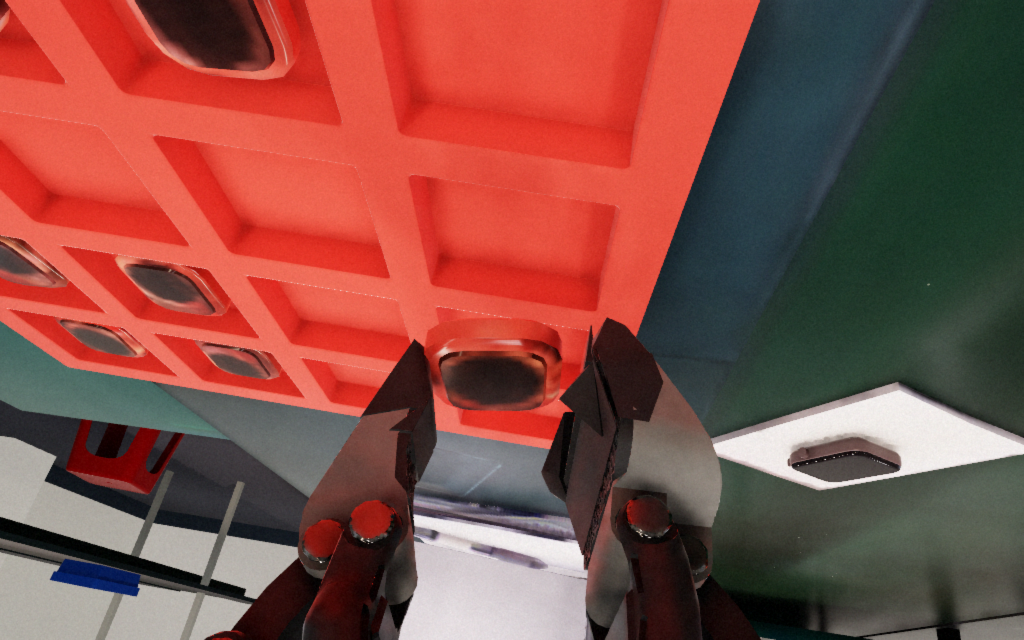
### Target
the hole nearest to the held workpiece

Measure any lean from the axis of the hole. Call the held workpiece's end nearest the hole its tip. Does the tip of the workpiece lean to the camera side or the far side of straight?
It leans to the far side, by 3.1°.
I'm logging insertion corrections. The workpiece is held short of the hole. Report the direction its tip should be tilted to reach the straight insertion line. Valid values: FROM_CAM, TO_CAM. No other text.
TO_CAM
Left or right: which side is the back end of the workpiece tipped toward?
Right
